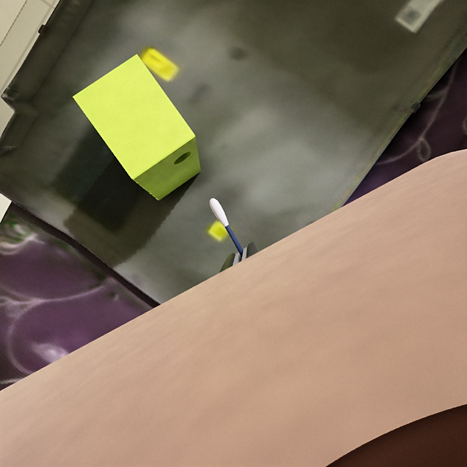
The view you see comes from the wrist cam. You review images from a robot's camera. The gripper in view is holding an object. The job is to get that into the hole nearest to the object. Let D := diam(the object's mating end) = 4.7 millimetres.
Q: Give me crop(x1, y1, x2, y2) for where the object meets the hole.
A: crop(150, 130, 290, 270)
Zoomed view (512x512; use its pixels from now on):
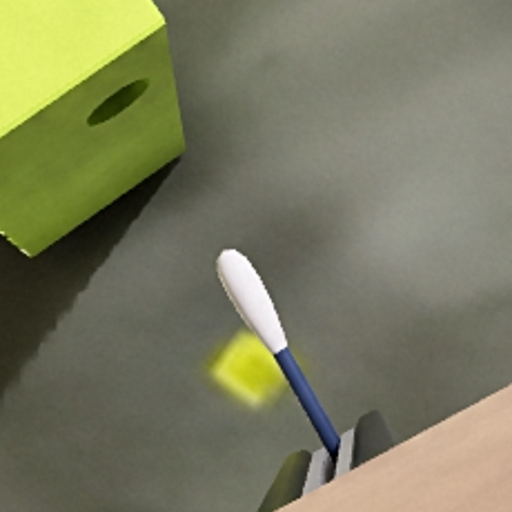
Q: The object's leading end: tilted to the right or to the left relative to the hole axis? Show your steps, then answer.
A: Leading end at (223, 250)
30 mm back along its center line: (334, 447)
If it were straight, that would be at (356, 436)
The difference has a component of 24.3 px to the left
At about 7.54 px/mm, that's 24.3 / 7.54 = 3.2 mm
Its back end leans asin(3.2 / 30) = 6° that way, so its leading end points to the right
Answer: right
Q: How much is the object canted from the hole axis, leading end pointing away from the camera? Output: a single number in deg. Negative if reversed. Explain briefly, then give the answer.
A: If it were straight, the object would be seen about 84° from end-on
It's seen about 90° from end-on
Its back end leans 90 - 84 = 6° further from the camera, so its leading end points nearer to the camera
Answer: -6
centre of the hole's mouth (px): (118, 102)
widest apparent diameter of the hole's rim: 79 px
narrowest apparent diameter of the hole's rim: 19 px
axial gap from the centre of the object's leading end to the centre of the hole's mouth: 23.3 mm
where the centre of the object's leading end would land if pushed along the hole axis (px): (120, 106)
